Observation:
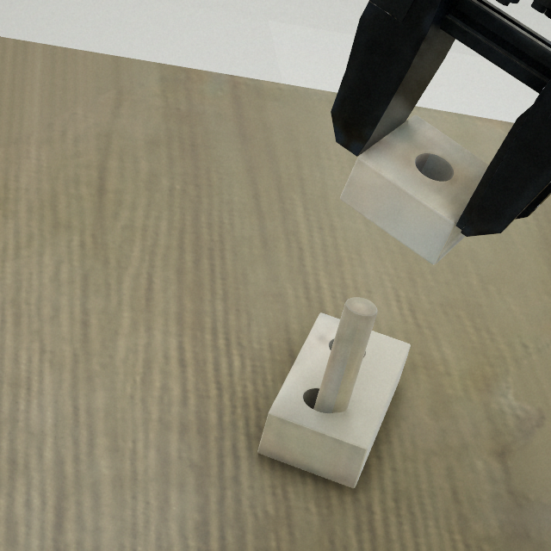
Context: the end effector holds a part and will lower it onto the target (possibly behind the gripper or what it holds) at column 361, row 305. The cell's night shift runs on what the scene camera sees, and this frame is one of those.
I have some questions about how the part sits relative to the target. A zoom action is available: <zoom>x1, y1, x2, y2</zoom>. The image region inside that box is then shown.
<zoom>250, 130, 540, 420</zoom>
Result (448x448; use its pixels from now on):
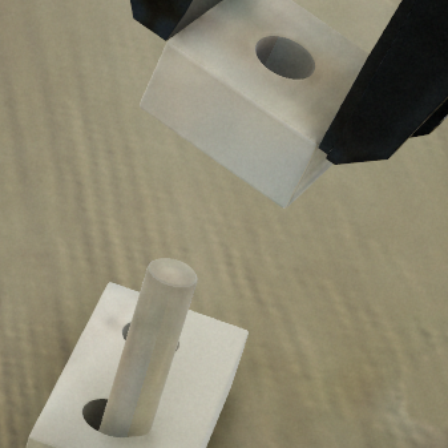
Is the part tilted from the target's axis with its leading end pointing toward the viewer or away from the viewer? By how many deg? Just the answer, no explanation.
10.0° away
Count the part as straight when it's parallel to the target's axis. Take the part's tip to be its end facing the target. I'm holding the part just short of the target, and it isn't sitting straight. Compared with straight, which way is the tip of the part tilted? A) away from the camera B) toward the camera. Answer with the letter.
A
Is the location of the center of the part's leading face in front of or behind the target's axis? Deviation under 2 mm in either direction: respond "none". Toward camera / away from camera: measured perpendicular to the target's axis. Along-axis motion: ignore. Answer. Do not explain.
In front
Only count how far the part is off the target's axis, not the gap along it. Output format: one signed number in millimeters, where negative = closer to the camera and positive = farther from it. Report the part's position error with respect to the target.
-6.2
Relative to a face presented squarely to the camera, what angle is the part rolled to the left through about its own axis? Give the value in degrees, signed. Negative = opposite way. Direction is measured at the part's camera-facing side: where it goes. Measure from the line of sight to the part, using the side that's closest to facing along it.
14.8
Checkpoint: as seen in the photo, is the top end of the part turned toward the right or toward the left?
right
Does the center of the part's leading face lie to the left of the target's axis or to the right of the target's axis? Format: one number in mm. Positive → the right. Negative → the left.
5.5
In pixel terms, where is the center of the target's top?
(173, 271)
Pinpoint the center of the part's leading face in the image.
(252, 122)
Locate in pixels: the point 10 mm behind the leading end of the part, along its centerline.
(274, 78)
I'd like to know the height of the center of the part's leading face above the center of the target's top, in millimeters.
36.1
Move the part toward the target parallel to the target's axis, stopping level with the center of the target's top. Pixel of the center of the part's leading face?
(197, 297)
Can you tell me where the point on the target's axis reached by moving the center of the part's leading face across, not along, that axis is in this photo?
(226, 96)
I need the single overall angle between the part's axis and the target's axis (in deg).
12.1
